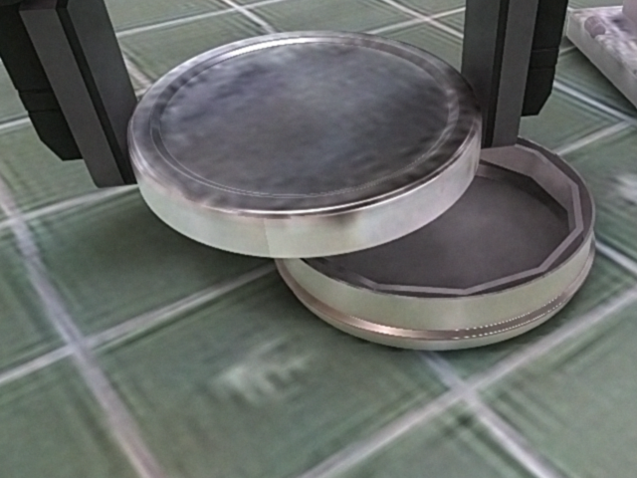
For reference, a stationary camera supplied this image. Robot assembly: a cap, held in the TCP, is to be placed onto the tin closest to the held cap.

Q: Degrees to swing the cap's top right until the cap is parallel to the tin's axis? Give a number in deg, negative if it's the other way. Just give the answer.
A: 1
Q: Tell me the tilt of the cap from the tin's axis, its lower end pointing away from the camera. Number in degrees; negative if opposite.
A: 4
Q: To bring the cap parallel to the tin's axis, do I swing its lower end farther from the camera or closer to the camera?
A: closer
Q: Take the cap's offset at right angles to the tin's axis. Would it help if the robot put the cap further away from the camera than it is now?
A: No
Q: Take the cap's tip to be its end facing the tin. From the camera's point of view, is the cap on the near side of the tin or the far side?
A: The far side.
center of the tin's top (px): (434, 195)
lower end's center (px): (312, 146)
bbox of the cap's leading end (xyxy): [137, 65, 479, 258]
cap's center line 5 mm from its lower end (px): (309, 124)
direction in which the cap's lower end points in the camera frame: [-0.01, 0.72, 0.70]
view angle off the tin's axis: 57 degrees
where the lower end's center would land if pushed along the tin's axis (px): (315, 180)
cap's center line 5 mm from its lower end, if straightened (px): (309, 123)
